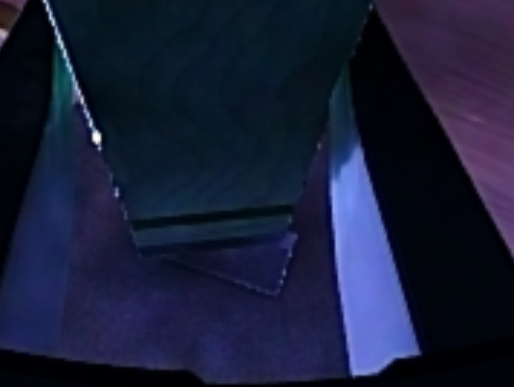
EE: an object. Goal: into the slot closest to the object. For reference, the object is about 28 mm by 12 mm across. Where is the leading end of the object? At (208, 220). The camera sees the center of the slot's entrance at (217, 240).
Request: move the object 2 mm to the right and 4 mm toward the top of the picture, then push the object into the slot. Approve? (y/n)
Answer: No. That move goes the wrong way. Tilt the object's tail end 3 deg toward the top of the picture, pivoting on its leading end. Roll it 25 deg clockwise, as seen from its tail end. Move the object 2 mm to the right and 4 mm toward the bottom of the picture. Then slide it straight in.
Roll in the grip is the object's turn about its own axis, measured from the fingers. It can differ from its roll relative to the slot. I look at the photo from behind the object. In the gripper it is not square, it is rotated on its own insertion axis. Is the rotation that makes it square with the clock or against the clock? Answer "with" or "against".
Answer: with
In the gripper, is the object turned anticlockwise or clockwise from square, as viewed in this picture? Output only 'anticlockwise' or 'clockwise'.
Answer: anticlockwise
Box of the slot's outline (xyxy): [135, 186, 298, 296]
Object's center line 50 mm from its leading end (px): (208, 161)
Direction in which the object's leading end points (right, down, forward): [0.03, 0.19, 0.98]
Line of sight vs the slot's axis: 12 deg
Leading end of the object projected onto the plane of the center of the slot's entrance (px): (208, 222)
